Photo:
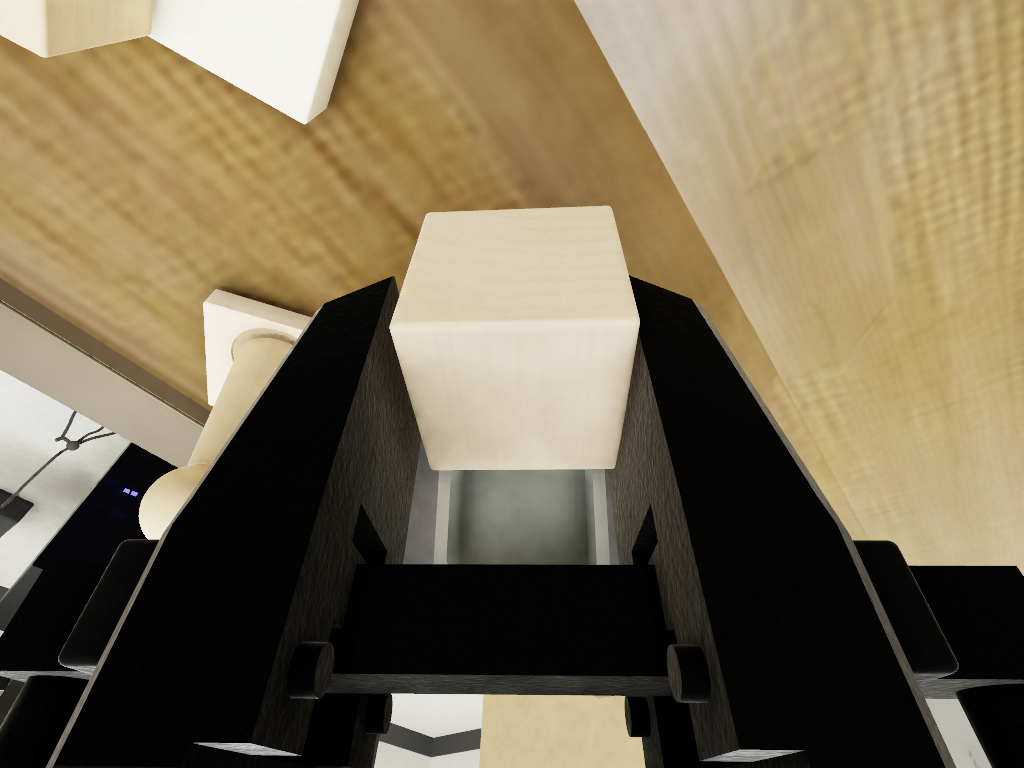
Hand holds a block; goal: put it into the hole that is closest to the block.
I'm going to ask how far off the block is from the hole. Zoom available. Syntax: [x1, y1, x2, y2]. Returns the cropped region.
[250, 170, 790, 710]
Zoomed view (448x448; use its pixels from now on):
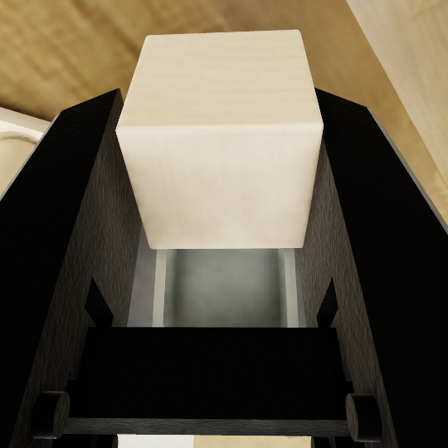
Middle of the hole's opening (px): [224, 265]
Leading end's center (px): [226, 193]
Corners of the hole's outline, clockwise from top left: [168, 208], [282, 207], [287, 329], [162, 327]
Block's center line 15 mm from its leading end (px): [223, 136]
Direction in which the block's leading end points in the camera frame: [0.05, 0.71, 0.71]
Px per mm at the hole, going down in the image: 4.1

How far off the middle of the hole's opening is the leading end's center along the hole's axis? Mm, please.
Unclear from nearly end-on: probably 16 to 27 mm. A side view would help.
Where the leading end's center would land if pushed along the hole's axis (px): [229, 221]
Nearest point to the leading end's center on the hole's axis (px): [220, 247]
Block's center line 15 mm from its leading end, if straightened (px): [224, 165]

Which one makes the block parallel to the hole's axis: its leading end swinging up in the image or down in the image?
Up

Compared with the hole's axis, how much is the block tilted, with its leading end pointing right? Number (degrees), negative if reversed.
0.3

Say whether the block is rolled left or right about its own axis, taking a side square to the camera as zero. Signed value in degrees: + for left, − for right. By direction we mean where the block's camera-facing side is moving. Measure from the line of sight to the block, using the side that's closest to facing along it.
3.0

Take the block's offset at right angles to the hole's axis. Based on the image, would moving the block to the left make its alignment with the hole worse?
No

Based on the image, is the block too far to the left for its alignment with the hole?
No

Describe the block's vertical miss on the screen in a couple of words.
Too far up

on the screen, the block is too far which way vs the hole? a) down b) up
b

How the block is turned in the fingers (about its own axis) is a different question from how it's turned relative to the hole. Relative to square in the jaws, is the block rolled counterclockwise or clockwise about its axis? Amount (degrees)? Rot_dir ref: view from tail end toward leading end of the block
0.9 deg clockwise
